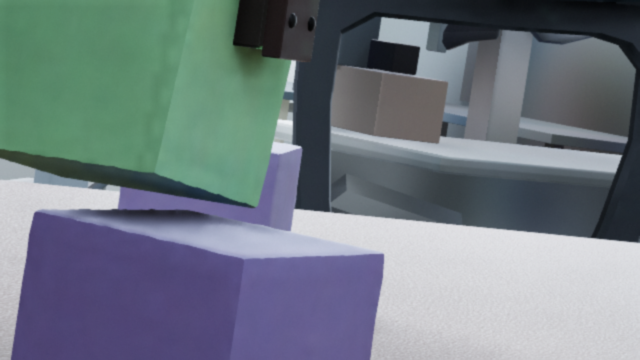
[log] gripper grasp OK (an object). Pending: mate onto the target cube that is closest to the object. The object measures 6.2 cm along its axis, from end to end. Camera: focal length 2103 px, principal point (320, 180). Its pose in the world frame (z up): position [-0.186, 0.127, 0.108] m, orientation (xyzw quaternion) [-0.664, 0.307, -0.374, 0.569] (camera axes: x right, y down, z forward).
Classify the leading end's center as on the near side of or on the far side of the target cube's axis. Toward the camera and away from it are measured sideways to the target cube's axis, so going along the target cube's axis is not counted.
far side

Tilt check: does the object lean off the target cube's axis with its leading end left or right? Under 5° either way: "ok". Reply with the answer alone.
ok

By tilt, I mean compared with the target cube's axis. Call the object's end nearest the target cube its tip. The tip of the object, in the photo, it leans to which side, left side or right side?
left

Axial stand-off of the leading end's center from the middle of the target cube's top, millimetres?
7 mm

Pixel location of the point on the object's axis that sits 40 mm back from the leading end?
(136, 14)

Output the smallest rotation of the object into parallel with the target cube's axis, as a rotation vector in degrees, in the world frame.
[3, -9, 0]

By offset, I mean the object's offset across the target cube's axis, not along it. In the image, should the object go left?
No

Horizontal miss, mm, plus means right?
-27 mm

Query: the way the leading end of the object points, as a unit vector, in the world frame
[-0.15, -0.05, -0.99]

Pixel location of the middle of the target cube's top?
(212, 230)

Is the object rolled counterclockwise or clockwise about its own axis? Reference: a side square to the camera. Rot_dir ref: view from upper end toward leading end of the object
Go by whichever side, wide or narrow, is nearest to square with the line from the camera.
clockwise

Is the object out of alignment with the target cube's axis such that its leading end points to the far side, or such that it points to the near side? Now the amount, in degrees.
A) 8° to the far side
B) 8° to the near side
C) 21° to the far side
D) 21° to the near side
B

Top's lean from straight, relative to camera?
8° away from the camera.

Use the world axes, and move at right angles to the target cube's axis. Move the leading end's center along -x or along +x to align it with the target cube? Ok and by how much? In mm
-x, 2 mm

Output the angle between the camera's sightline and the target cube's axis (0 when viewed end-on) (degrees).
84°

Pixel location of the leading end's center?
(104, 177)

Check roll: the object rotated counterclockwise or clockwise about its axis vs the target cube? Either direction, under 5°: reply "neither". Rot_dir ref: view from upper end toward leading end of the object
counterclockwise

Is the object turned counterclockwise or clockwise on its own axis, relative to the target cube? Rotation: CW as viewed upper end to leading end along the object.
counterclockwise

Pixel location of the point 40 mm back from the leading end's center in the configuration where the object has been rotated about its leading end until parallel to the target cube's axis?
(127, 11)

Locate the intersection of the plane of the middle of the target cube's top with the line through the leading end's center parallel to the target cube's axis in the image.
(100, 204)
